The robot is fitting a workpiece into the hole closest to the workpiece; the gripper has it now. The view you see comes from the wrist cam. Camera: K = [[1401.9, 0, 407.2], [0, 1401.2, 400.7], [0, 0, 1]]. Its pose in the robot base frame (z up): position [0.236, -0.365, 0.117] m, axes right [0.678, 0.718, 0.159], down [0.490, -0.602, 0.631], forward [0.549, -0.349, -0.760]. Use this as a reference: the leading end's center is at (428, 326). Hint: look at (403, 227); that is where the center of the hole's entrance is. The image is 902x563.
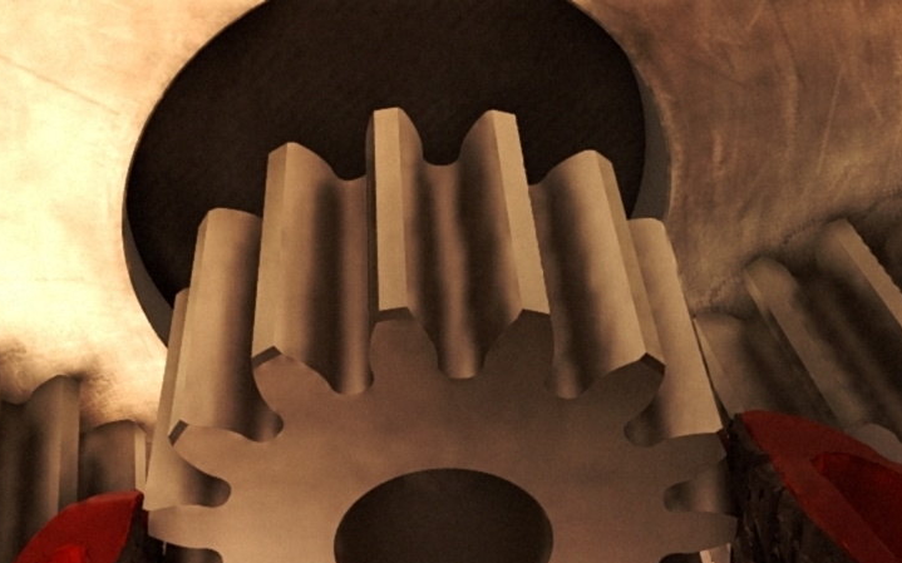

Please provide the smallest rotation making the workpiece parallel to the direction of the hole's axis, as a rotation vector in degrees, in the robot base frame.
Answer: [-6, 4, 0]
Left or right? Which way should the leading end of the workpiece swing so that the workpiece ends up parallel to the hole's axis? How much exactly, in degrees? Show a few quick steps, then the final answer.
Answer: Leading end at (428, 326)
20 mm back along its center line: (439, 492)
If it were straight, that would be at (474, 485)
The difference has a component of 35.3 px left
At about 13.52 px/mm, that's 35.3 / 13.52 = 2.6 mm
Its rear end leans asin(2.6 / 20) = 7° that way, so its leading end points right
=> left, 7°
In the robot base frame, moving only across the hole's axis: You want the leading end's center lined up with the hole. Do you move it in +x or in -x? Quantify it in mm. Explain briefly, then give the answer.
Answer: Move right ≈ 0.3 mm, along [0.50, 0.87, 0.00]
Move away from the camera ≈ -0.5 mm, along [0.87, -0.50, 0.00]
x: 0.3 × 0.5 + -0.5 × 0.87 = -0.3 mm
=> -x, 0.3 mm
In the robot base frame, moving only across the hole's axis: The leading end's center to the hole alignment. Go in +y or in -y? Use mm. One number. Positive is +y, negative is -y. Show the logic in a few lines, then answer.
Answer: Move right ≈ 0.3 mm, along [0.50, 0.87, 0.00]
Move away from the camera ≈ -0.5 mm, along [0.87, -0.50, 0.00]
y: 0.3 × 0.87 + -0.5 × -0.5 = 0.5 mm
=> 0.5
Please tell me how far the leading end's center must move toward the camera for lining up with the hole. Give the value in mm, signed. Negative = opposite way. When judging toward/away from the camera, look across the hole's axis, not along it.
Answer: 0.5
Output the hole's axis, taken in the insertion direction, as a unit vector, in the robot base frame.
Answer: [0.00, 0.00, -1.00]
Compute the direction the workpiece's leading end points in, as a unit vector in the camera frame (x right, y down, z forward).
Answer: [-0.03, -0.65, 0.76]
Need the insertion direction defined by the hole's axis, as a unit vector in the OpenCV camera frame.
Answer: [-0.16, -0.63, 0.76]
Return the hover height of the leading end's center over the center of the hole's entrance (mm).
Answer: 14.7 mm
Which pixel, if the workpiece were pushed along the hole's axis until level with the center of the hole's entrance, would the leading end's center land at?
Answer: (401, 232)
